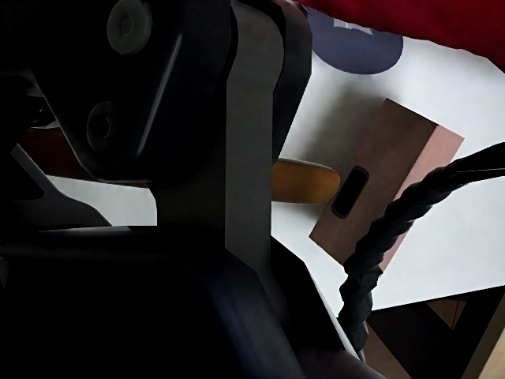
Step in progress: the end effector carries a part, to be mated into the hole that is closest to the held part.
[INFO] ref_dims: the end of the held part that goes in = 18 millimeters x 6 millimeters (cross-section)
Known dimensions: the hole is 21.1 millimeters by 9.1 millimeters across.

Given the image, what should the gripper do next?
Tilt the part's tail end 5° up in the image, pivoting on its leading end. Twist it 5° counterclockwise, as seen from its tail end. Then guide it straight in.
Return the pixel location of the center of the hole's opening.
[349, 192]
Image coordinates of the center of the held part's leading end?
[334, 188]
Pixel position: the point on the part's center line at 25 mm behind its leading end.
[295, 181]
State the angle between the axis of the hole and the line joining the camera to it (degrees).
37
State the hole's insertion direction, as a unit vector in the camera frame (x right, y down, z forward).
[0.70, 0.18, 0.69]
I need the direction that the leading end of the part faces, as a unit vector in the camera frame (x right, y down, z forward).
[0.71, 0.09, 0.69]
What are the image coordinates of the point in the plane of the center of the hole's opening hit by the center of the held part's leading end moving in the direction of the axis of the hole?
[349, 192]
